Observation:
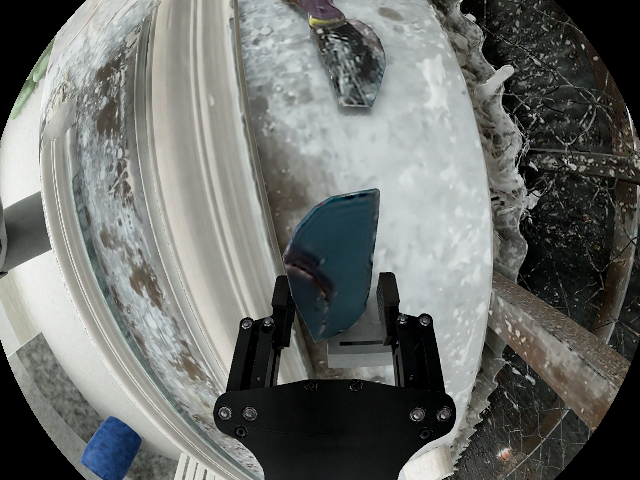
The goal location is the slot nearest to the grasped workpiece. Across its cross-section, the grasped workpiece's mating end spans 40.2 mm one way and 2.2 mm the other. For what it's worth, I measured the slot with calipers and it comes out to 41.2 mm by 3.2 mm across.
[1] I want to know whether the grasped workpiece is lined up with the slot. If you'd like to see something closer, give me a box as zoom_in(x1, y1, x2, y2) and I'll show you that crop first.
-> zoom_in(250, 170, 480, 400)
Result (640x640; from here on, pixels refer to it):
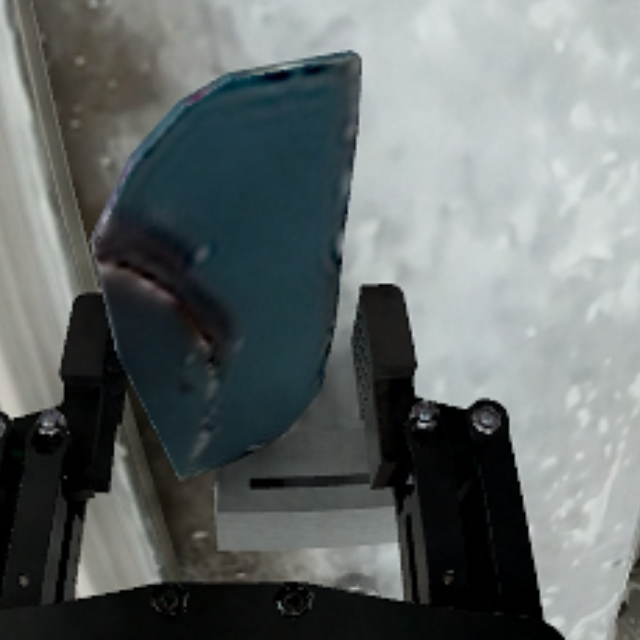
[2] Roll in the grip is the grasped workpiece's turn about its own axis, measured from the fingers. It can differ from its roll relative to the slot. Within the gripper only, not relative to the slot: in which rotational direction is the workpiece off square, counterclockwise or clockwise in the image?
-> Counterclockwise
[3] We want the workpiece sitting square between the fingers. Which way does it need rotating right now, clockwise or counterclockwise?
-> It needs rotating clockwise, by 27°.
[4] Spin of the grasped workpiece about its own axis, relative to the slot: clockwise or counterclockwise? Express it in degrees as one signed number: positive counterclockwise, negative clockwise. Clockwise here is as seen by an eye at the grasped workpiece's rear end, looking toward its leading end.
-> 27
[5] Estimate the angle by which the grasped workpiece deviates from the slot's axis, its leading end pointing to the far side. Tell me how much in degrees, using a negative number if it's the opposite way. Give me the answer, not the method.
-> -1
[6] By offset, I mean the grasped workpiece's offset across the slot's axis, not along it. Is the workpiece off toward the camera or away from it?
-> away
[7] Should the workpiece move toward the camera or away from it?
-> toward
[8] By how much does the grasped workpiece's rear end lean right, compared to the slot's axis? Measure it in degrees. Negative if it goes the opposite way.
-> 0
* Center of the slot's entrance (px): (329, 480)
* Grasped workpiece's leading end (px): (244, 454)
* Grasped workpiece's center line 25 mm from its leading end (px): (245, 407)
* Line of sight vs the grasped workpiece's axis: 25°
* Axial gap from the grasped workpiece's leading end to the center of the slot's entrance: 1.4 mm
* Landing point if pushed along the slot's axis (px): (244, 456)
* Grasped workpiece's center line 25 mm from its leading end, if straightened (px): (245, 408)
